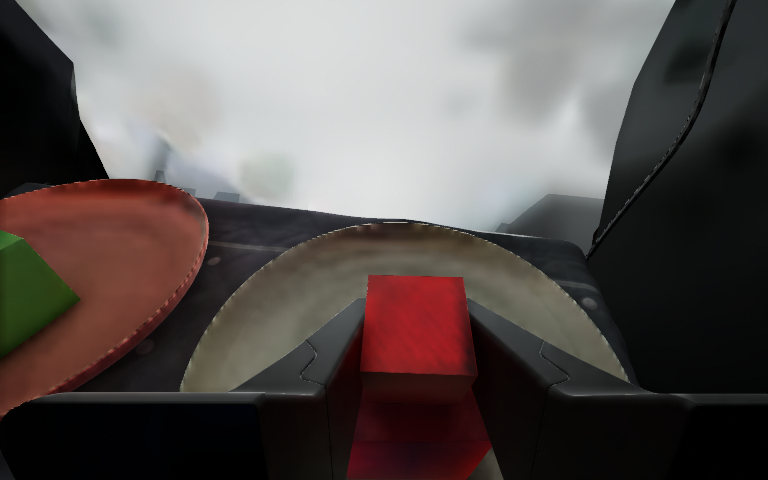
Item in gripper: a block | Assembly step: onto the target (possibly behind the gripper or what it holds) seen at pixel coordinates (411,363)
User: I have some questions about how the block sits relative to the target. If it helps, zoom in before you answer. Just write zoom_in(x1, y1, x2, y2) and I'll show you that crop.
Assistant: zoom_in(270, 150, 600, 480)
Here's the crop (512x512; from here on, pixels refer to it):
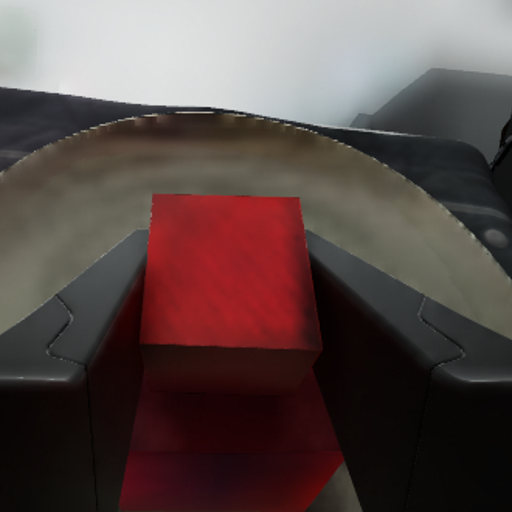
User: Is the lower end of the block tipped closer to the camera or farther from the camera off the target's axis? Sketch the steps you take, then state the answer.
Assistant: Lower end at (219, 323)
20 mm back along its center line: (224, 285)
If it were straight, that would be at (226, 275)
The difference has a component of 10.5 px closer to the camera
At about 4.38 px/mm, that's 10.5 / 4.38 = 2.4 mm
Its upper end leans asin(2.4 / 20) = 7° that way, so its lower end points farther from the camera
So: farther
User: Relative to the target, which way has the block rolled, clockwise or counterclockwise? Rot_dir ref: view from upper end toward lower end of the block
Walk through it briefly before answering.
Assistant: Across its lower end, its midline runs from (154, 321) to (284, 325)
Matched to the target, that would run from (154, 323) to (284, 323)
So it's rolled about 2° clockwise
So: clockwise
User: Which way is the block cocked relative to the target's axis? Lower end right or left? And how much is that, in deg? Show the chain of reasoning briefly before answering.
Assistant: Lower end at (219, 323)
20 mm back along its center line: (224, 285)
If it were straight, that would be at (226, 275)
The difference has a component of 0.6 px left
At about 5.06 px/mm, that's 0.6 / 5.06 = 0.1 mm
Its upper end leans asin(0.1 / 20) = 0° that way
So: 0°
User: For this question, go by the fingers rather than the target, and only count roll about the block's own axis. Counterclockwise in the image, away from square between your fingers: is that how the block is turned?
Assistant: No
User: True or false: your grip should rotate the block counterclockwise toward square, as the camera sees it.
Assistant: True
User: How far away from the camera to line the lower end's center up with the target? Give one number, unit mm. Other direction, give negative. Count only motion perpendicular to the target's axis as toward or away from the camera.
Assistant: 0.4
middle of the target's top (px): (219, 331)
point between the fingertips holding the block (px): (212, 252)
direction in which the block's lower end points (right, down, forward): [0.01, 0.66, 0.75]
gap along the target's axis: 4.3 mm
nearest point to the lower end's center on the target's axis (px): (220, 322)
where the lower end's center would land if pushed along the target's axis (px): (217, 332)
